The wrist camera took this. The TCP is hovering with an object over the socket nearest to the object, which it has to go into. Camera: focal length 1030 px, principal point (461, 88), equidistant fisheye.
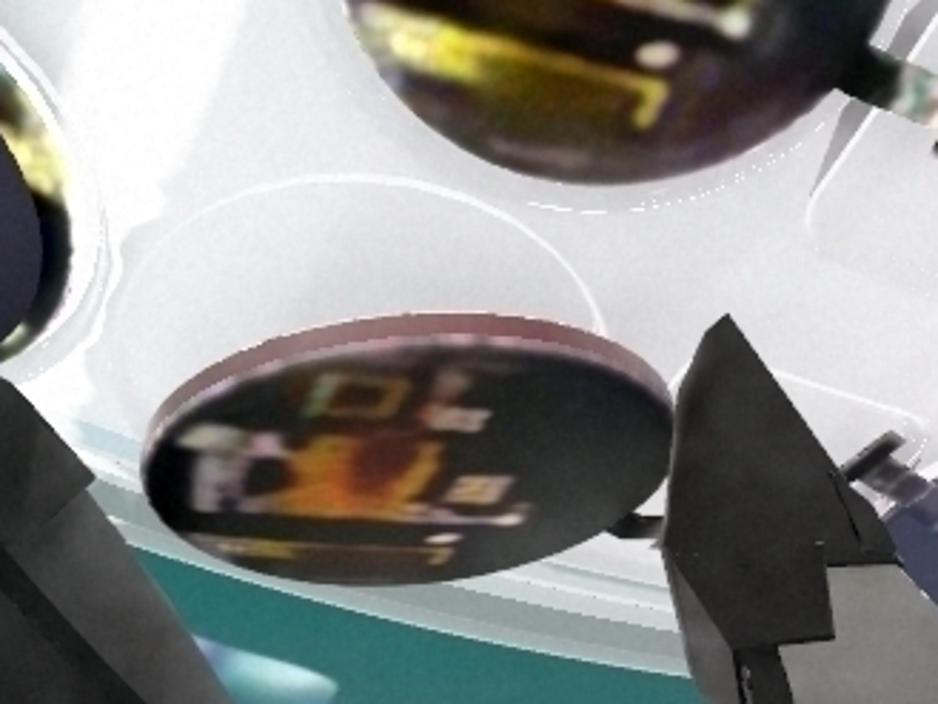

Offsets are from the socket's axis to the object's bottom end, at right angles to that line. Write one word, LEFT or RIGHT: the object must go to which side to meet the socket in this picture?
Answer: LEFT

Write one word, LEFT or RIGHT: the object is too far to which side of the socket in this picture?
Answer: RIGHT

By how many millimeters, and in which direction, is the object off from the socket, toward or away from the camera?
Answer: 4.0 mm toward the camera

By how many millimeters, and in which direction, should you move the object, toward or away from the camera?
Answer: 4.0 mm away from the camera

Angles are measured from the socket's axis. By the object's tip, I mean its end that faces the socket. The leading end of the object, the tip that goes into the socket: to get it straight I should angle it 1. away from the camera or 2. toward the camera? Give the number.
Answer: 1

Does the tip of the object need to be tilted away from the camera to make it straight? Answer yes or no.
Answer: yes

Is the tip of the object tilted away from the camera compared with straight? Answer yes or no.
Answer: no

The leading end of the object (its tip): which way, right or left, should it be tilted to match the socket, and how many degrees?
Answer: Right, 6°

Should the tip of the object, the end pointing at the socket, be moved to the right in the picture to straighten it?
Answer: Yes

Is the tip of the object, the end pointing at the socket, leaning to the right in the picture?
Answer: No
